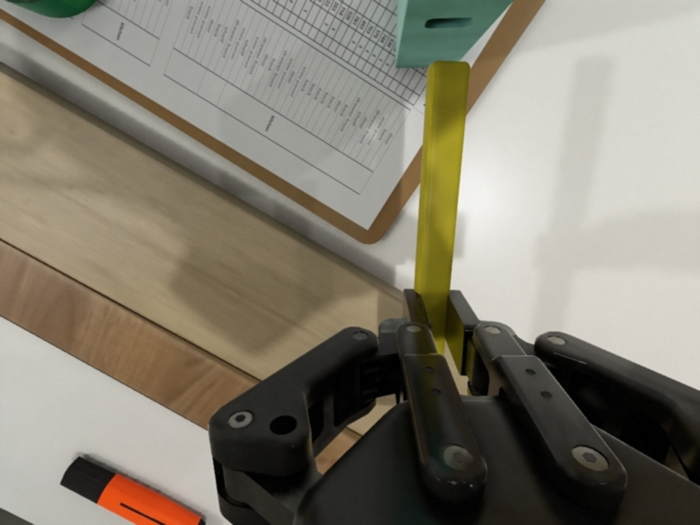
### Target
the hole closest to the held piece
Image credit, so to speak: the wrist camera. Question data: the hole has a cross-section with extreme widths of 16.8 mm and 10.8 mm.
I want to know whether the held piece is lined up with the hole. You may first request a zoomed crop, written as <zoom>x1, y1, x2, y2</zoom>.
<zoom>310, 10, 560, 260</zoom>
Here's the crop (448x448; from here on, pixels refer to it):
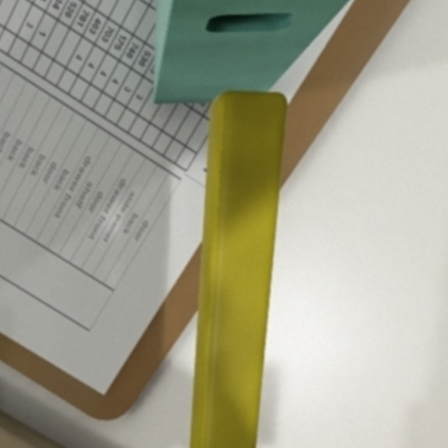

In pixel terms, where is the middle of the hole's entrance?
[249, 23]

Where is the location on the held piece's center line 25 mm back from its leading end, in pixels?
[239, 220]

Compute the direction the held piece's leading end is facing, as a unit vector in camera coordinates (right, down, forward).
[0.00, -0.96, -0.29]

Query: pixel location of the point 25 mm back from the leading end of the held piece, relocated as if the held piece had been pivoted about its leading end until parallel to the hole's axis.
[240, 220]

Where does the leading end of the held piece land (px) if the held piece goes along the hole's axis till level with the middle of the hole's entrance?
[254, 25]

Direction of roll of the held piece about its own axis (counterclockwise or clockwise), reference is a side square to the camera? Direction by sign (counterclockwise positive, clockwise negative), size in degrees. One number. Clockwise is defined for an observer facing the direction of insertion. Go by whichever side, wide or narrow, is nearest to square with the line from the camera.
-22

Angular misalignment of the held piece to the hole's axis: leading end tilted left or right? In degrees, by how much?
0°

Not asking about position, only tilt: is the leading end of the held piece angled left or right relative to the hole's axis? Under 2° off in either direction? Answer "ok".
ok

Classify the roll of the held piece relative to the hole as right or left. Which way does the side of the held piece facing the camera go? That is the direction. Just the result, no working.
right

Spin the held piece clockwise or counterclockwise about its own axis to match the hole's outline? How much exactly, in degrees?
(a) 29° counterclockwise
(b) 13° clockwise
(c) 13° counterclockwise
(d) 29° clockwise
c

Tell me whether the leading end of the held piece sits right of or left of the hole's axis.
right
